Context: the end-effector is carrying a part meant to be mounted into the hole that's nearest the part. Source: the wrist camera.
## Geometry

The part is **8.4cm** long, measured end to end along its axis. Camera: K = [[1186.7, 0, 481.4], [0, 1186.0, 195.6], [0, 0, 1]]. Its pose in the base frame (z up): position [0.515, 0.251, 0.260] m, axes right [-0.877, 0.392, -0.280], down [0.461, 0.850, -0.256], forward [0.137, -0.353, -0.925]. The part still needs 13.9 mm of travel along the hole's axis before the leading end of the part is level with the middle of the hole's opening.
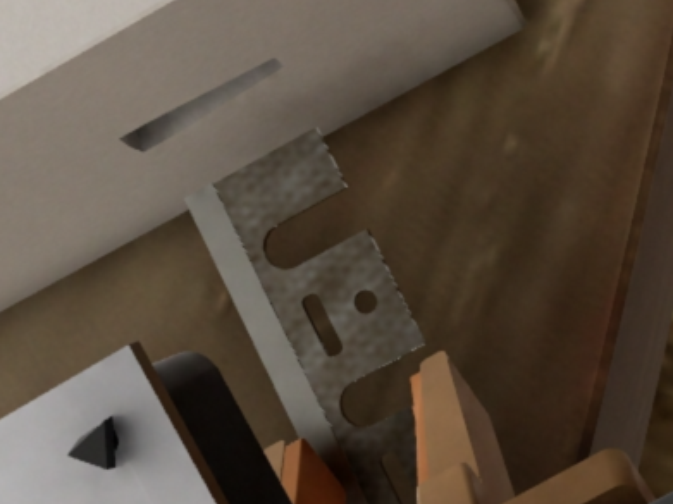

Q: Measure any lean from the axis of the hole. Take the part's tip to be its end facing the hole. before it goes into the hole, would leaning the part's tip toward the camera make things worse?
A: yes
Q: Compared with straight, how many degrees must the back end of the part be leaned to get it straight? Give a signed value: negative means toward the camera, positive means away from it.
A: -13°
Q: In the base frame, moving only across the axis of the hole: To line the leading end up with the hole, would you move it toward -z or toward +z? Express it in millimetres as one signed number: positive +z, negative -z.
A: -0.5
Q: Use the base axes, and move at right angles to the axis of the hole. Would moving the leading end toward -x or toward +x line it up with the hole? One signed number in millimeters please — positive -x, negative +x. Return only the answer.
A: -4.0
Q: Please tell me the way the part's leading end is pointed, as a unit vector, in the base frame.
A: [0.01, -0.97, 0.24]
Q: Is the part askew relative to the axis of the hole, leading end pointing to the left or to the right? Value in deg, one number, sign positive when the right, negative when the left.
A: -5
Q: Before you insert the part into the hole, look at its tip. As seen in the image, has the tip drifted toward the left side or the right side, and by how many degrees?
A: The left side, 5 degrees
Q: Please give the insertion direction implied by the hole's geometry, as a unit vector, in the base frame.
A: [0.00, -1.00, 0.00]
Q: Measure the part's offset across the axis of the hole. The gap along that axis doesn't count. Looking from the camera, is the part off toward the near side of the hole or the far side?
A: Near side
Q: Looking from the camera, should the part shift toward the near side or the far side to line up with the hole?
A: Far side
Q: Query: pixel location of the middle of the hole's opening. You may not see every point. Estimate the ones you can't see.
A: (204, 105)
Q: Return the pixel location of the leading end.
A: (250, 163)
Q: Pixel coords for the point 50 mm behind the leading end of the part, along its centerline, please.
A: (389, 446)
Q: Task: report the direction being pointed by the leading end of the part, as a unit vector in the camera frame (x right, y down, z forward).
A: [-0.46, -0.88, 0.13]
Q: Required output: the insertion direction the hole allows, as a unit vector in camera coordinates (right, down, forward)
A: [-0.39, -0.85, 0.35]
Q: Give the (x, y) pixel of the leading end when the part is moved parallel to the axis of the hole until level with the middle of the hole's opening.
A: (223, 92)
